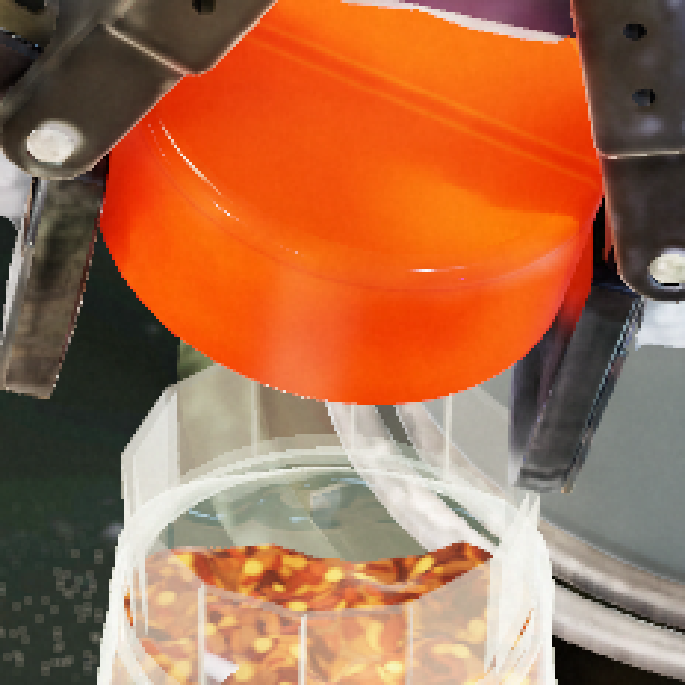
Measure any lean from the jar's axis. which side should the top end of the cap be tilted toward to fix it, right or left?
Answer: left
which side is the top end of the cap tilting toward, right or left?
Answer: right
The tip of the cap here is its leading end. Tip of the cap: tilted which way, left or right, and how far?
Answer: 12° to the left
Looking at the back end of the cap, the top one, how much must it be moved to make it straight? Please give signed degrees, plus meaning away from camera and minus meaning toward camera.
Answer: +9°
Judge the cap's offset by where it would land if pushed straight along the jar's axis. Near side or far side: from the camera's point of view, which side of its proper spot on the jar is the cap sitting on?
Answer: Far side
